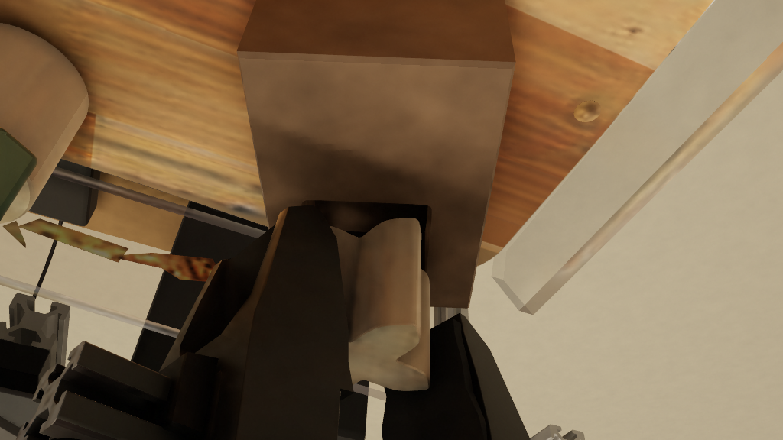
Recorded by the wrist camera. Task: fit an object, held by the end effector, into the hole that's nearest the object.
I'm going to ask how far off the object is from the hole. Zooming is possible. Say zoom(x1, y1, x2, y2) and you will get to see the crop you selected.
zoom(240, 170, 510, 440)
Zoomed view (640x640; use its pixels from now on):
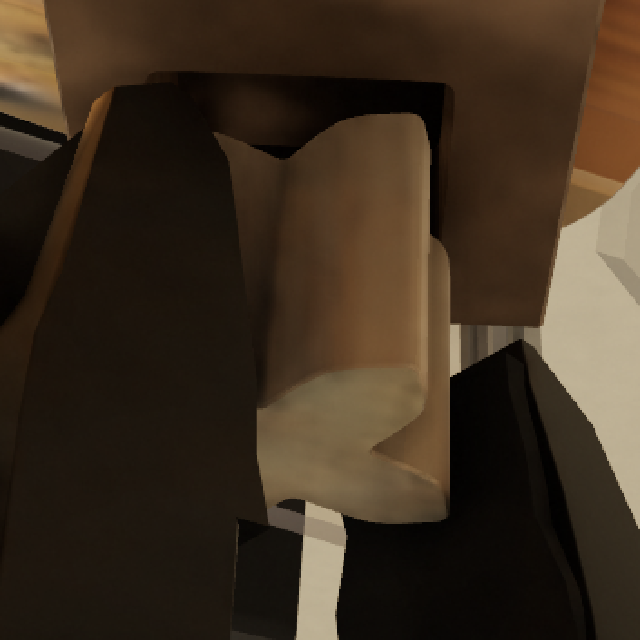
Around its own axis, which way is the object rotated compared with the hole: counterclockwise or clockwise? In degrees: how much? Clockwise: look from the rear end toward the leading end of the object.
9° counterclockwise
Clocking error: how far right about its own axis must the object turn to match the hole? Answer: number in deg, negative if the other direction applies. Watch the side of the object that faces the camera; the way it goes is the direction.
9
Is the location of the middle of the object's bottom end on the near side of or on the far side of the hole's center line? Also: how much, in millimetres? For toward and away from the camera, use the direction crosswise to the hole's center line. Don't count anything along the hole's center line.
2.1 mm to the far side
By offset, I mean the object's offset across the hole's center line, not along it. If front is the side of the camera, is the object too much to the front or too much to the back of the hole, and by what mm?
Too much to the back, 2.1 mm.
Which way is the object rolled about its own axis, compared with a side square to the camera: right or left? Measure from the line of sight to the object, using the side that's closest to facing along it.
Left
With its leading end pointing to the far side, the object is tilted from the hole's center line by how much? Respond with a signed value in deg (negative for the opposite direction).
-1
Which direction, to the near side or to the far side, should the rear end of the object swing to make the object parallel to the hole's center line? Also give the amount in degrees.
1° to the near side
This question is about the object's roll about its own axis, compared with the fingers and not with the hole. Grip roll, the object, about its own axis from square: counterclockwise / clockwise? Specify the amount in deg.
35° clockwise
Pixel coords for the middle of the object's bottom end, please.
[298, 209]
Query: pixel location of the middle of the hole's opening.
[300, 175]
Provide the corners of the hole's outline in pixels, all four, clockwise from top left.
[142, 69], [457, 82], [439, 267], [164, 255]
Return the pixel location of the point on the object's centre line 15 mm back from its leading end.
[285, 352]
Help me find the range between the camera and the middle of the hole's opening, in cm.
13.2 cm
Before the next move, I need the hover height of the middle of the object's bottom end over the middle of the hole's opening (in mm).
2.2
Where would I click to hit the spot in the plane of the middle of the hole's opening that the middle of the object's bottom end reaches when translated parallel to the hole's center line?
[299, 190]
